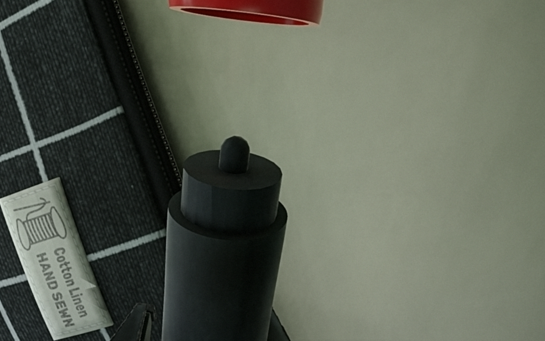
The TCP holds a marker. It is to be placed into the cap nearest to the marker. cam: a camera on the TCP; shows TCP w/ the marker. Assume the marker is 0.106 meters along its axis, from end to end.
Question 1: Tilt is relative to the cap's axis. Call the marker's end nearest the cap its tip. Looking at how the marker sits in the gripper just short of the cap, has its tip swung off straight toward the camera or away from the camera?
Its tip has swung 10° toward the camera.

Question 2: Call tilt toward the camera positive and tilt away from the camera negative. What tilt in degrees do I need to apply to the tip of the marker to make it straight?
-10°

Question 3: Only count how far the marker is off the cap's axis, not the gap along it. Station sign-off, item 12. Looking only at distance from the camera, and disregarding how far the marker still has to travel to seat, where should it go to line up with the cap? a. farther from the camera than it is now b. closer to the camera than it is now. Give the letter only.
b

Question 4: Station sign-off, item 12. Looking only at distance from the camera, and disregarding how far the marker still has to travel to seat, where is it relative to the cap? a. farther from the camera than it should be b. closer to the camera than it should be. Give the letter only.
a

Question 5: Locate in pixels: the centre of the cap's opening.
(245, 17)

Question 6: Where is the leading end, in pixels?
(236, 136)

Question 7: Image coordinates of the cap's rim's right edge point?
(309, 24)

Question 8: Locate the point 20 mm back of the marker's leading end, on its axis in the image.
(224, 250)

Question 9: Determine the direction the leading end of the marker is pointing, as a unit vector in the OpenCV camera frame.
[0.13, -0.92, -0.38]

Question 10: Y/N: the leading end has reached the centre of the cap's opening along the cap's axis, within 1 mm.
No

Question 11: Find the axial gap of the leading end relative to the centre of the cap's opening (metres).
0.0169 m

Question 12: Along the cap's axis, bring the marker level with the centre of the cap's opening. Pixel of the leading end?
(247, 20)

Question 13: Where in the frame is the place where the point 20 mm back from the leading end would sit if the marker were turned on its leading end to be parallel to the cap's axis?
(224, 260)
